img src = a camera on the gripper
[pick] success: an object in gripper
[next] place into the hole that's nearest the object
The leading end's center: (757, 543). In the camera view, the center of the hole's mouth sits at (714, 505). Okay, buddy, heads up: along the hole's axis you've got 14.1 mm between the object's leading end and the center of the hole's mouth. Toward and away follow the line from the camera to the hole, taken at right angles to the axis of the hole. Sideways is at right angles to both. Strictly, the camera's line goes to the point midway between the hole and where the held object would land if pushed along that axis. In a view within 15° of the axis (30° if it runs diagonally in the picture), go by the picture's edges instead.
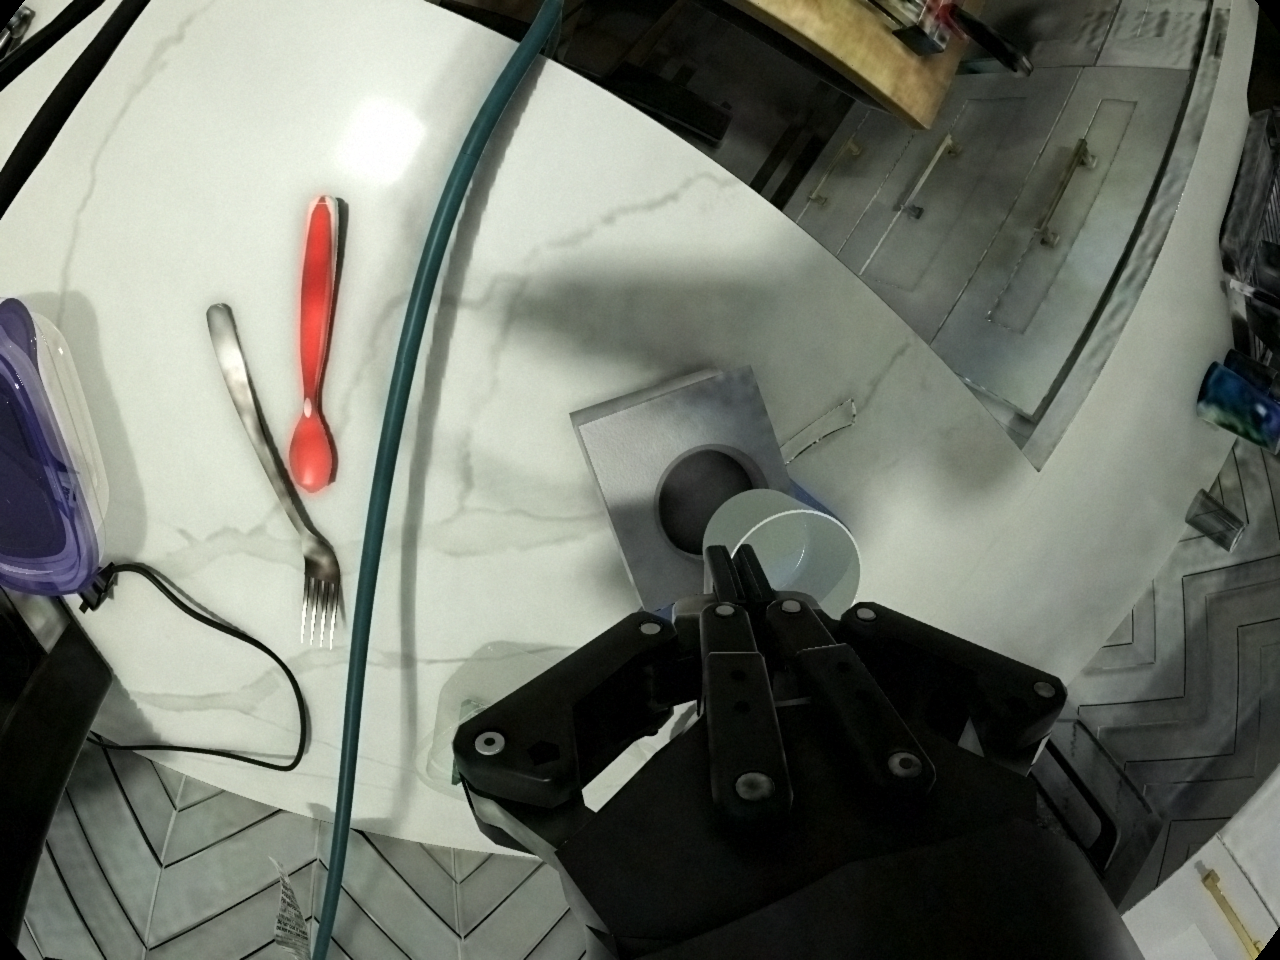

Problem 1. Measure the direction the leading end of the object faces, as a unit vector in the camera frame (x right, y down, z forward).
[-0.05, -0.15, 0.99]
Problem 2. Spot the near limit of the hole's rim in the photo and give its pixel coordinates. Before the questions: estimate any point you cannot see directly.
(662, 485)
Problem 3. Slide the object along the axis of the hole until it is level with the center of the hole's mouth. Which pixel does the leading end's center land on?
(745, 538)
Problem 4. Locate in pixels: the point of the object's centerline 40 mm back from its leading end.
(788, 575)
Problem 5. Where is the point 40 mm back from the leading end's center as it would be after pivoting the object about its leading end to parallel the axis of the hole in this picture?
(799, 561)
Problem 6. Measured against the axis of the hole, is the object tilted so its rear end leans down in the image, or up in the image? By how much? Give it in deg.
Down, 8°
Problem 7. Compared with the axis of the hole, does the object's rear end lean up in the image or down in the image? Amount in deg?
Down, 8°
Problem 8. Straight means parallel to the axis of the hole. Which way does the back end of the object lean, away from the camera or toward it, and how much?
Toward the camera, 3 degrees.
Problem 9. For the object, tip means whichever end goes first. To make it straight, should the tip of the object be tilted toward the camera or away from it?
The tip should be tilted 3° toward the camera.
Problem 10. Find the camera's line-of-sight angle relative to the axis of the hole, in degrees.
17°
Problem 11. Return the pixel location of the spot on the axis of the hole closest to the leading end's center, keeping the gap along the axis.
(724, 508)
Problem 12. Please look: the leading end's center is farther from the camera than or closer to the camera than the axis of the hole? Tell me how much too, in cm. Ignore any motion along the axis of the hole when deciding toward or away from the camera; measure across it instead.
Farther, 1.83 cm
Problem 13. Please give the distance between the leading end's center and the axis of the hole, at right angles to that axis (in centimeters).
2.01 cm
